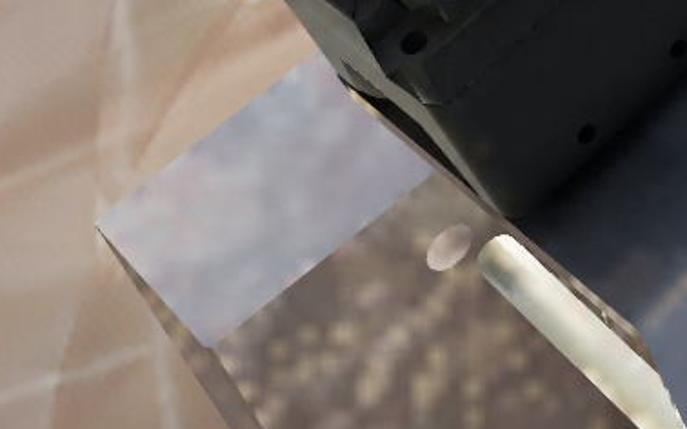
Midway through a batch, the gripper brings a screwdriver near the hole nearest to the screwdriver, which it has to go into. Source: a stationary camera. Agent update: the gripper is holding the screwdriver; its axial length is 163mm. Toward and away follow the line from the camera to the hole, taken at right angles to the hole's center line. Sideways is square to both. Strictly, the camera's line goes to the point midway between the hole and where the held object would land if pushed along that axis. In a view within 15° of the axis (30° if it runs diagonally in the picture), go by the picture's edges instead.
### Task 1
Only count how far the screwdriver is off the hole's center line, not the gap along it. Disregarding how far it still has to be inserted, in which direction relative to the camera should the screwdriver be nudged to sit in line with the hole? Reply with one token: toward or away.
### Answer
toward
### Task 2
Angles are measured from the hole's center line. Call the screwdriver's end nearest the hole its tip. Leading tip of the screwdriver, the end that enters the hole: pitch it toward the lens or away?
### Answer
Toward the lens
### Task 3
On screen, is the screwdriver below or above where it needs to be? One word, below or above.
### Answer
above
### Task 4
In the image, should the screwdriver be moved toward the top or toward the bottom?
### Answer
Bottom
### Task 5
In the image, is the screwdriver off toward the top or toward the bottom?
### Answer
Top
